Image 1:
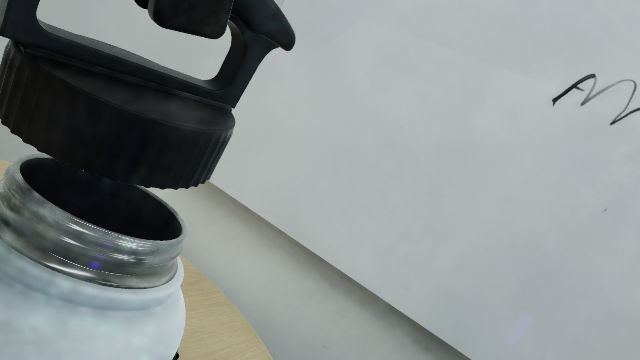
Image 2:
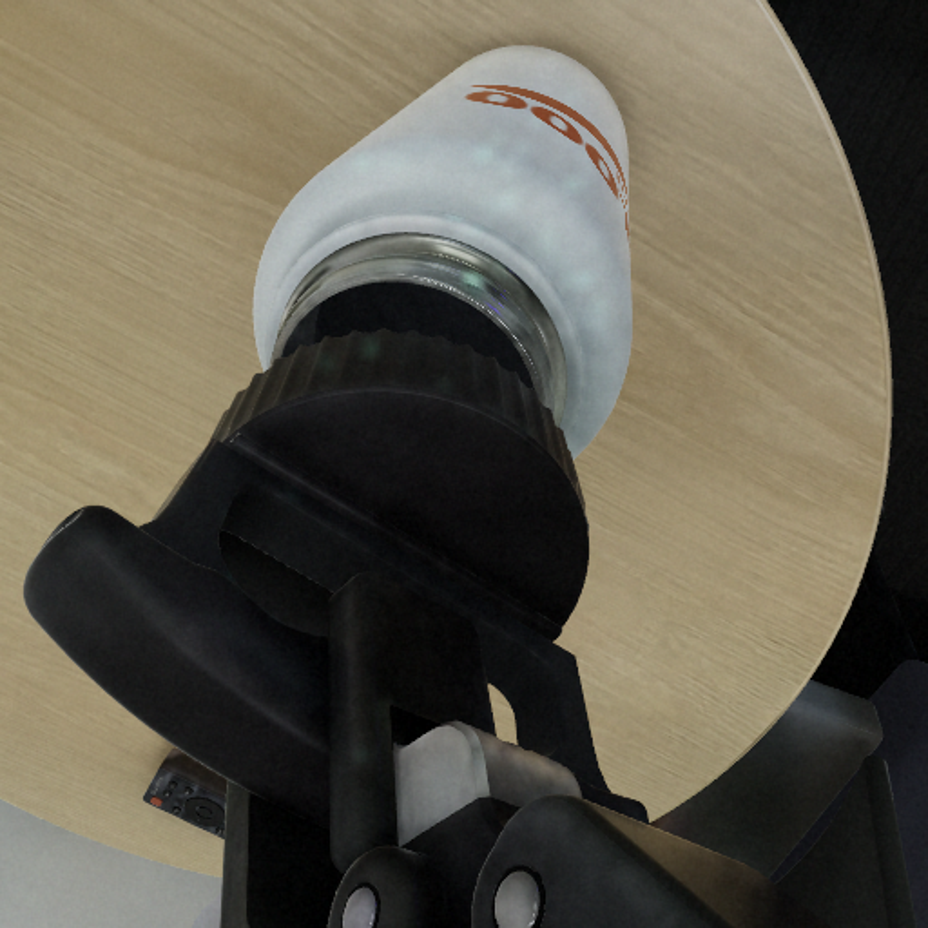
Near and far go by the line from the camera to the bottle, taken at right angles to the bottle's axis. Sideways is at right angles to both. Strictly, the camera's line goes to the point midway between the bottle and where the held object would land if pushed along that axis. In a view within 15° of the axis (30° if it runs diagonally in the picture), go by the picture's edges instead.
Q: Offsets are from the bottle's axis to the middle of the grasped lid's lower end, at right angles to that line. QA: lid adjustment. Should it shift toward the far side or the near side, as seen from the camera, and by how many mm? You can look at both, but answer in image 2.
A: Near side, 6.2 mm

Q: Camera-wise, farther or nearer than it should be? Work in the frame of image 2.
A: Farther

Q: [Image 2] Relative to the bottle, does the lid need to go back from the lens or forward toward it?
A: Forward toward the lens, 6.2 mm.

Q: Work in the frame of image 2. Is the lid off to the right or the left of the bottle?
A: It's off to the right.

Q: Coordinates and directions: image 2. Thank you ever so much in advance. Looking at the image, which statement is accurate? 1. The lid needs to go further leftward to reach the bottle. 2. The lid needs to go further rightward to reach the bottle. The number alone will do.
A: 1

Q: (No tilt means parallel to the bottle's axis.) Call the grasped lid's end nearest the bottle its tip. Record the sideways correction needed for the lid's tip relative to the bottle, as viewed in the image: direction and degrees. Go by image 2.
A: Right, 11°
